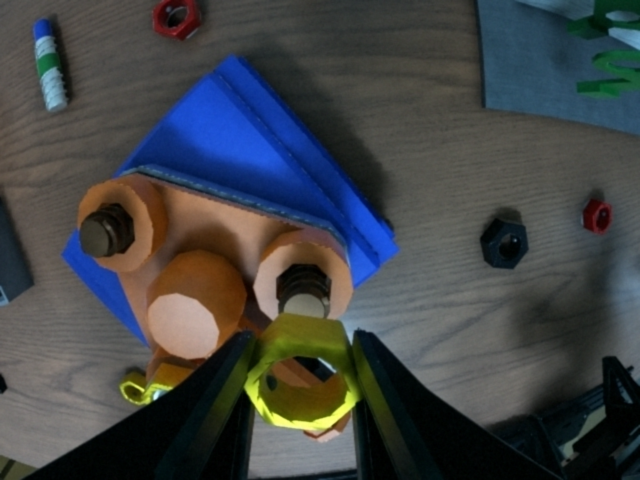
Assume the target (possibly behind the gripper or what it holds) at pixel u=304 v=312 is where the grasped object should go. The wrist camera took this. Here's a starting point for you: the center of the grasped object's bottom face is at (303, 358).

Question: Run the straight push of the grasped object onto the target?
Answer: No. Tilt the grasped object's back end 5° away from the camera, pivoting on its leading end. Then guide it straight on.
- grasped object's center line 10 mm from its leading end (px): (303, 377)
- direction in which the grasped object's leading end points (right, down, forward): [-0.03, -0.23, 0.97]
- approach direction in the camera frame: [-0.05, -0.30, 0.95]
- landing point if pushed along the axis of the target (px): (303, 312)
